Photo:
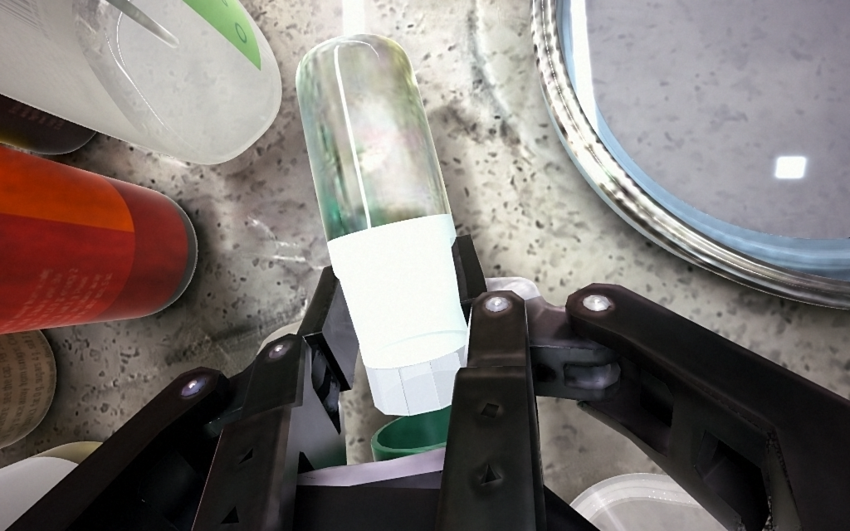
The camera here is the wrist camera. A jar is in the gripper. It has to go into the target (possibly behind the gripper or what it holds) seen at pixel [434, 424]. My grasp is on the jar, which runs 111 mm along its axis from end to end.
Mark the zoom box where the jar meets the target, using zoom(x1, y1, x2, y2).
zoom(220, 21, 730, 531)
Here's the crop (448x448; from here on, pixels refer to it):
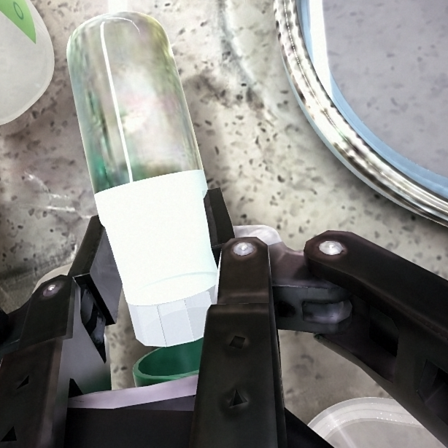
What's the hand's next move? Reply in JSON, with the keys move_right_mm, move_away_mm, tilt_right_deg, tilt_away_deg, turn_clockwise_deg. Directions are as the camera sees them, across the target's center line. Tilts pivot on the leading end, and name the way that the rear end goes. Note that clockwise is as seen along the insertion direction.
{"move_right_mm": -0.5, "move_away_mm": -3.4, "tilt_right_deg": 0, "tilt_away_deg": 9, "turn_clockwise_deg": 0}
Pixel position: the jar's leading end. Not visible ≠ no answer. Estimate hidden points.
(182, 323)
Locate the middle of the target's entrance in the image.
(188, 354)
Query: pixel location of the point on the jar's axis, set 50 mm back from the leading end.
(152, 197)
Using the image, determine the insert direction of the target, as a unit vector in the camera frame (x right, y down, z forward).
[0.23, 0.97, -0.11]
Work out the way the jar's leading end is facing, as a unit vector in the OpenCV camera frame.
[0.23, 0.97, 0.04]
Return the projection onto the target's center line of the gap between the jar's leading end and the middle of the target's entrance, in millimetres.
10 mm
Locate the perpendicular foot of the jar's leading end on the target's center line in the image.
(181, 325)
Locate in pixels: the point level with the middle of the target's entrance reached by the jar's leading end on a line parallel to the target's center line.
(188, 351)
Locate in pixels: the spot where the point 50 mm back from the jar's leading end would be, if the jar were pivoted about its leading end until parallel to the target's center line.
(153, 198)
